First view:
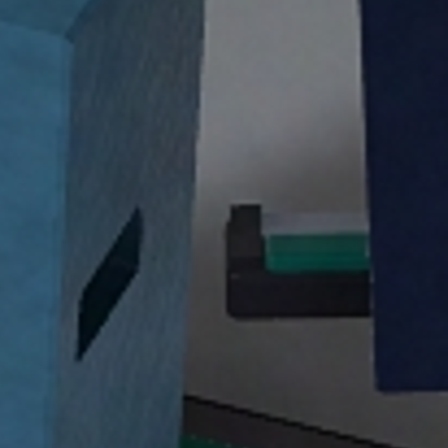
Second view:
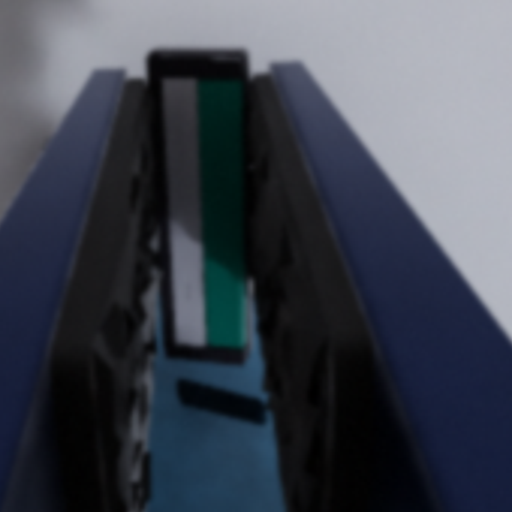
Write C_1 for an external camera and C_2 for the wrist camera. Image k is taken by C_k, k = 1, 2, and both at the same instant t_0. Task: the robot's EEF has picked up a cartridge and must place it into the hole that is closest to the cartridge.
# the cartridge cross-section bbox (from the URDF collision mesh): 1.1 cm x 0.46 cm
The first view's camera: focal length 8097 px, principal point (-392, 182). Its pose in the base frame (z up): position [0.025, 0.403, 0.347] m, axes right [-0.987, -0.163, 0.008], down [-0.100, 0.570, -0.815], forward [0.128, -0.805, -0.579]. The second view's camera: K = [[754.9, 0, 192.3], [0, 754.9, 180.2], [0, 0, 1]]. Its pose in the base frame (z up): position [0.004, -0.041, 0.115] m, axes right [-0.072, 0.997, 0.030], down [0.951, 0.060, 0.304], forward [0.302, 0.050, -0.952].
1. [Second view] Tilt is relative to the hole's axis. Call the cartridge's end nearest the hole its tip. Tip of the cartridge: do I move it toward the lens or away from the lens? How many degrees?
Toward the lens, 9°

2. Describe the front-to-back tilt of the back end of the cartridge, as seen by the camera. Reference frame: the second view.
Leaning toward the camera

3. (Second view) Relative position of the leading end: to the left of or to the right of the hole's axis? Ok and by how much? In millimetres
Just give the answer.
Left, 3.9 mm

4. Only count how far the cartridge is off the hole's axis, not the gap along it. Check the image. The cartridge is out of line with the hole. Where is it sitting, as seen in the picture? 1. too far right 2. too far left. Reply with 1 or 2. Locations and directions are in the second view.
2

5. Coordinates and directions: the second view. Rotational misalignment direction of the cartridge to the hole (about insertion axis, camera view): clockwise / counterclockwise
clockwise

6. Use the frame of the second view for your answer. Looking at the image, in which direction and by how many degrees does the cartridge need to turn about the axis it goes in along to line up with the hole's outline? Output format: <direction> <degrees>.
counterclockwise 15

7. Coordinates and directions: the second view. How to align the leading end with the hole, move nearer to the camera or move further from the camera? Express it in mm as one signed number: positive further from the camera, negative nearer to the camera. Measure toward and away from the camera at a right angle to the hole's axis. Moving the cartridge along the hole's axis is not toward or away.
1.8

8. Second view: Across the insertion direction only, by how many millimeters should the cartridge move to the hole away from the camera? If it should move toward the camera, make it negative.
+1.8 mm

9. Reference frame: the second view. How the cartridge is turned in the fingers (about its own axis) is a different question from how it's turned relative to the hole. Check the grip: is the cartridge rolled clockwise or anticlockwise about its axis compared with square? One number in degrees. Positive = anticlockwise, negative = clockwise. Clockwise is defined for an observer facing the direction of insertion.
-14
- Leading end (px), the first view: (224, 262)
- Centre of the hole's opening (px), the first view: (109, 282)
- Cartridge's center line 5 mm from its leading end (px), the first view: (299, 261)
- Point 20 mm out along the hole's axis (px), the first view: (395, 355)
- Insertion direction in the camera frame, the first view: [-0.92, -0.24, 0.32]
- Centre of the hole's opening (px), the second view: (221, 401)
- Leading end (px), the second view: (207, 353)
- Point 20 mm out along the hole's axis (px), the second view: (274, 266)
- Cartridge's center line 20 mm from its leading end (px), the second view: (201, 207)
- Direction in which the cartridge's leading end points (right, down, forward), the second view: [0.04, 0.93, 0.37]
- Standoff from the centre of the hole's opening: 6.5 mm
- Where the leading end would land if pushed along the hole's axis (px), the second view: (190, 396)
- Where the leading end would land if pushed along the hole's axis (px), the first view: (132, 239)

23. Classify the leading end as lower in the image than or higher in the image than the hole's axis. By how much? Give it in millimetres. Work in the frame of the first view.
Higher, 3.1 mm
